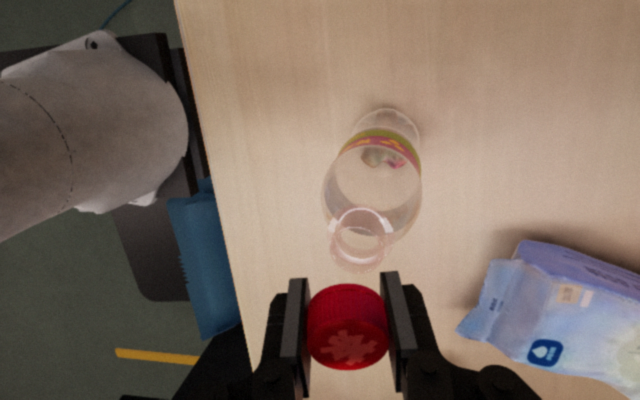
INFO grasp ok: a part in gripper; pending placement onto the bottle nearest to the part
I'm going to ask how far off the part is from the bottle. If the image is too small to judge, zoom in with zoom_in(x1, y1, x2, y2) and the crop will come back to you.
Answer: zoom_in(270, 200, 460, 390)
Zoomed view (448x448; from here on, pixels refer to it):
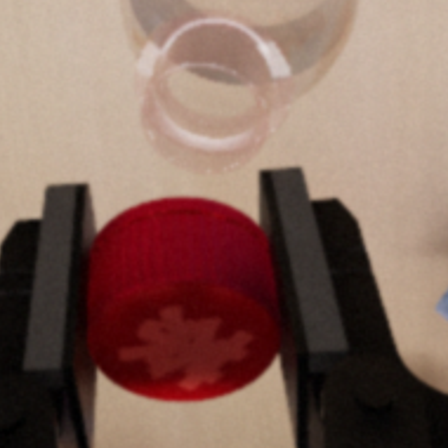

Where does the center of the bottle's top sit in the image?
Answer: (203, 119)

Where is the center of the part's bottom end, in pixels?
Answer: (179, 261)

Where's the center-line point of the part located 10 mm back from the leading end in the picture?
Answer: (183, 312)

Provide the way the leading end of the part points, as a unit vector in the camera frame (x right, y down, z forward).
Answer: [0.00, -0.55, 0.83]

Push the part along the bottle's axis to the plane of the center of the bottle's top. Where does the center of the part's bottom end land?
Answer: (205, 152)

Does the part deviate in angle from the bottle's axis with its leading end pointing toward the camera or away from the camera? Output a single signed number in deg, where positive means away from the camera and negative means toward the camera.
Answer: -10.7

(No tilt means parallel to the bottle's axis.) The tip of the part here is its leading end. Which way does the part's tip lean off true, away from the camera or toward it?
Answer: Toward

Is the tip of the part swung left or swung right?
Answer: It's swung left.

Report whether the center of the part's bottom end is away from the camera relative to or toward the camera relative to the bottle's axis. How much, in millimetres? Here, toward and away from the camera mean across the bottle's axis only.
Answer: Away, 6.9 mm

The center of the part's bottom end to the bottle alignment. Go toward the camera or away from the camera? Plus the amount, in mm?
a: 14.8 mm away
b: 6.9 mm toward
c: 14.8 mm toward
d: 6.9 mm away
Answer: b
